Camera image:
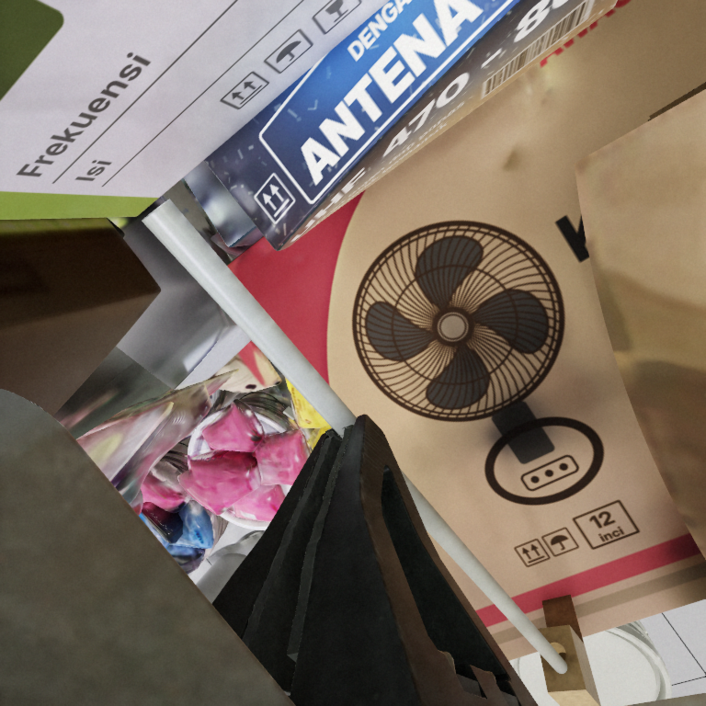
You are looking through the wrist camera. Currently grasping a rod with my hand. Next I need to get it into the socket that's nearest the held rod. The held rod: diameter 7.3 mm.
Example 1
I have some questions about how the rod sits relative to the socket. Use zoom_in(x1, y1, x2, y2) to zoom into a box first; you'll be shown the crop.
zoom_in(510, 606, 610, 706)
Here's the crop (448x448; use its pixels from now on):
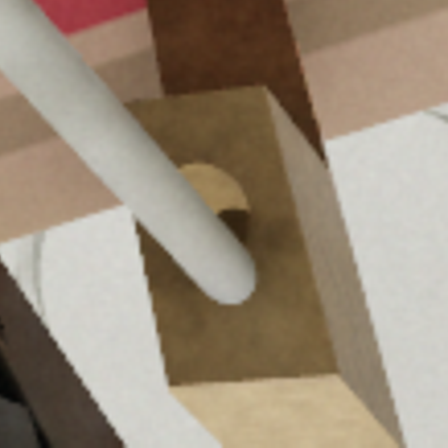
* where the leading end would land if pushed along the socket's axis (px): (228, 273)
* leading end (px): (224, 269)
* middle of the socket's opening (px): (204, 211)

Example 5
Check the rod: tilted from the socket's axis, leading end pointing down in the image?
no

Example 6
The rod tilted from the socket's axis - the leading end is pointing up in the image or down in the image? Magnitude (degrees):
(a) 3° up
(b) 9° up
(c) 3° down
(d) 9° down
a
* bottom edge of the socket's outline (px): (221, 260)

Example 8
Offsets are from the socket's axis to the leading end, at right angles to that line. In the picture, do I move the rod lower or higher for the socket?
Move it higher in the picture.

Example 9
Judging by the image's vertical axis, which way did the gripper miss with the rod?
Down
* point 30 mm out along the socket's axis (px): (123, 116)
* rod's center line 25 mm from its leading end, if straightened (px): (156, 191)
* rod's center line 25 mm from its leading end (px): (164, 202)

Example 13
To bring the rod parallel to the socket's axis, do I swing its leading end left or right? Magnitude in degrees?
1° right

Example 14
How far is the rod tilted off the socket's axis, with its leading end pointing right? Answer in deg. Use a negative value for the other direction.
-1
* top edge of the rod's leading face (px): (212, 235)
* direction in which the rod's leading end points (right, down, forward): [0.52, 0.68, 0.51]
